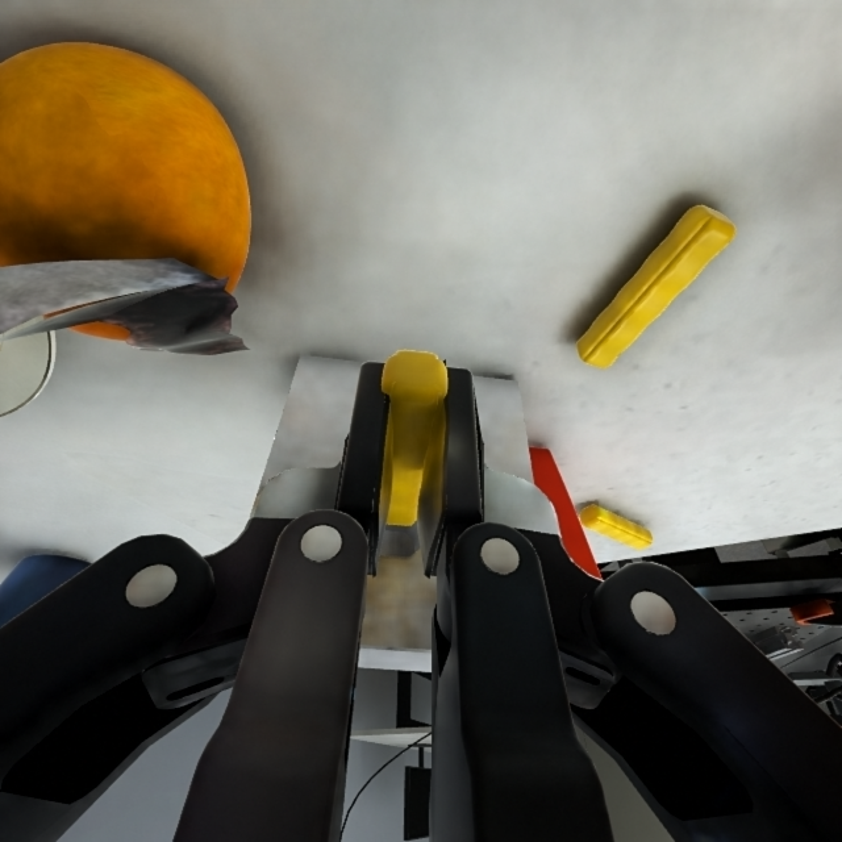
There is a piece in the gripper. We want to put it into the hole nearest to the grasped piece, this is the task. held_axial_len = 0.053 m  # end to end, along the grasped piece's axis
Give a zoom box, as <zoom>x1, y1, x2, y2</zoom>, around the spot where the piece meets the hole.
<zoom>250, 370, 490, 610</zoom>
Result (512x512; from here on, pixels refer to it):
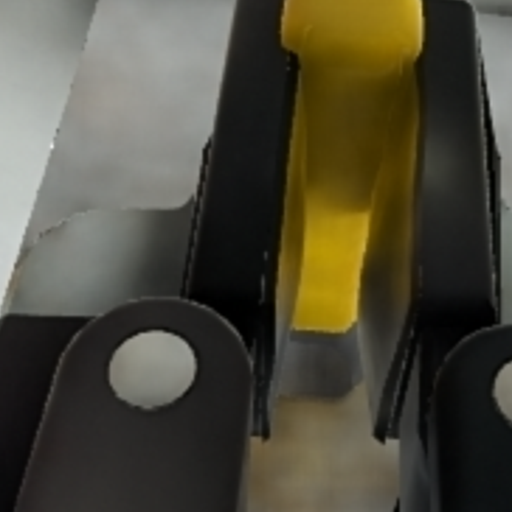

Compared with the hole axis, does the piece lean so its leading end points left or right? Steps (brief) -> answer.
Leading end at (318, 290)
50 mm back along its center line: (356, 19)
If it were straight, that would be at (371, 19)
The difference has a component of 15.0 px left
At about 11.14 px/mm, that's 15.0 / 11.14 = 1.3 mm
Its rear end leans asin(1.3 / 50) = 1° that way, so its leading end points right
Final answer: Right

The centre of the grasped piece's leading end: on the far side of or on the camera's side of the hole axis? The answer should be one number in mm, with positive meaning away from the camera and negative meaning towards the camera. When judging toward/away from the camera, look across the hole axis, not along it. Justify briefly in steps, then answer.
Leading end at (318, 290), hole at (311, 339)
Gap along the axis ≈ 2.8 mm
Pushed straight in, it lands at (316, 301)
Its miss has a component of 38.7 px away from the camera
Scale that way ≈ 6.94 px/mm
Offset = 38.7 / 6.94 = 5.6 mm
Final answer: +5.6

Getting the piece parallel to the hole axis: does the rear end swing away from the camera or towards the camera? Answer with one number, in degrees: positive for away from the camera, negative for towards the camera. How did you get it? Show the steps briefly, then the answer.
Leading end at (318, 290)
50 mm back along its center line: (356, 19)
If it were straight, that would be at (371, 19)
The difference has a component of 2.8 px towards the camera
At about 7.74 px/mm, that's 2.8 / 7.74 = 0.4 mm
Its rear end leans asin(0.4 / 50) = 0° that way
Final answer: 0

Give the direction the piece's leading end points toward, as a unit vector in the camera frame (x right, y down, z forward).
[-0.11, 0.64, 0.76]
